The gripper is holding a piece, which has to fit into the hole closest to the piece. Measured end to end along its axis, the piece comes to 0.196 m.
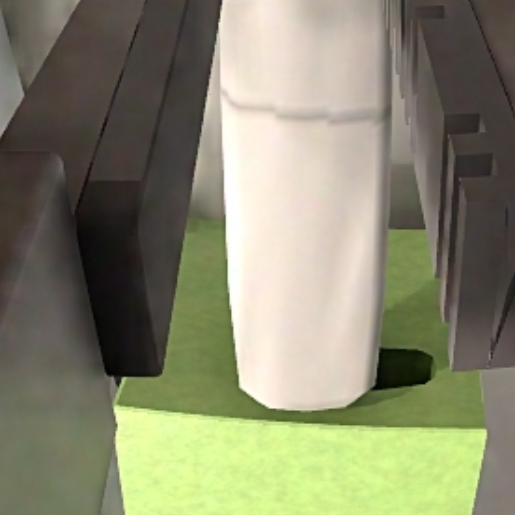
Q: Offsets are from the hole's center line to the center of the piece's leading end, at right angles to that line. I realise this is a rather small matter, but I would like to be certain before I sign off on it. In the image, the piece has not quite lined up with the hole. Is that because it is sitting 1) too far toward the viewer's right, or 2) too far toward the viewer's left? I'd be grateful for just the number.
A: 2

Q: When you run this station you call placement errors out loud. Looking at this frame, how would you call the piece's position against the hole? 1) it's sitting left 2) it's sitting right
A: 1

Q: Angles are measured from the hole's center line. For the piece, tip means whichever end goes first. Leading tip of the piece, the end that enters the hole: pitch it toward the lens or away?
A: Toward the lens

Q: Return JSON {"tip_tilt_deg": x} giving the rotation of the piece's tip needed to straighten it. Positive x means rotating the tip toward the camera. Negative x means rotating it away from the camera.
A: {"tip_tilt_deg": 12}

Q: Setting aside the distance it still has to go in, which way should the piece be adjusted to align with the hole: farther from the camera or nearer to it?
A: Farther

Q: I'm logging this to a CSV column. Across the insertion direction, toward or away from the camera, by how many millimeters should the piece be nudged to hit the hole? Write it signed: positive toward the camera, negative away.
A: -11.2
